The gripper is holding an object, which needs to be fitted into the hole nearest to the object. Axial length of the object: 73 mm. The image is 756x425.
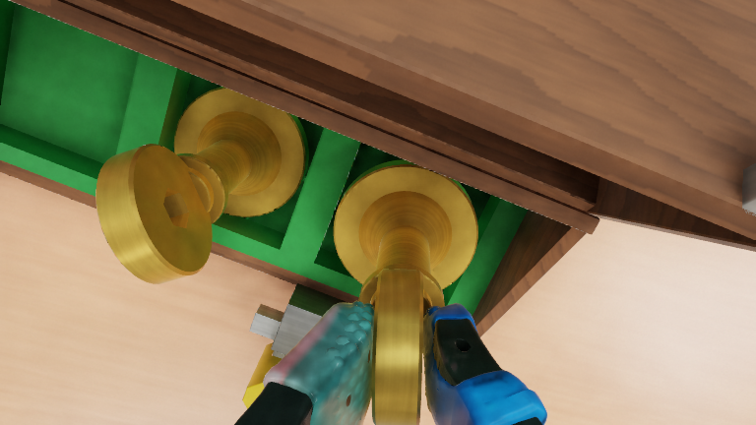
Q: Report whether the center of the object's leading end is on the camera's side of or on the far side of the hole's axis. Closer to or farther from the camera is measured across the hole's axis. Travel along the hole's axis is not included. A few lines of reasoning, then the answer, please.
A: Leading end at (405, 227), hole at (405, 227)
Gap along the axis ≈ 4.2 mm
Pushed straight in, it lands at (405, 222)
Its miss has a component of 5.8 px towards the camera
Scale that way ≈ 3.18 px/mm
Offset = 5.8 / 3.18 = 1.8 mm
So: camera's side
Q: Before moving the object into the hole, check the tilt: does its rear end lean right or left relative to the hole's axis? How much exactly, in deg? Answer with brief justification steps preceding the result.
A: Leading end at (405, 227)
50 mm back along its center line: (400, 320)
If it were straight, that would be at (400, 316)
The difference has a component of 0.3 px left
At about 5.03 px/mm, that's 0.3 / 5.03 = 0.1 mm
Its rear end leans asin(0.1 / 50) = 0° that way
So: 0°
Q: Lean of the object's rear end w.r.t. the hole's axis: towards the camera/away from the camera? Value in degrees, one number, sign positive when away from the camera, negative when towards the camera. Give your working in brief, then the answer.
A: Leading end at (405, 227)
50 mm back along its center line: (400, 320)
If it were straight, that would be at (400, 316)
The difference has a component of 3.3 px away from the camera
At about 4.41 px/mm, that's 3.3 / 4.41 = 0.7 mm
Its rear end leans asin(0.7 / 50) = 1° that way, so its leading end points towards the camera
So: 1
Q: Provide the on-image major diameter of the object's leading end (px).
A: 140 px
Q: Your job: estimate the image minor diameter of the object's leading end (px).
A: 129 px
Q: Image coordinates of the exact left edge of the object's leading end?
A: (336, 223)
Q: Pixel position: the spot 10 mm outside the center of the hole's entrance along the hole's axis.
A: (405, 240)
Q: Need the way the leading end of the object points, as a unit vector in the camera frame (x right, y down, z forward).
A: [0.07, -0.34, 0.94]
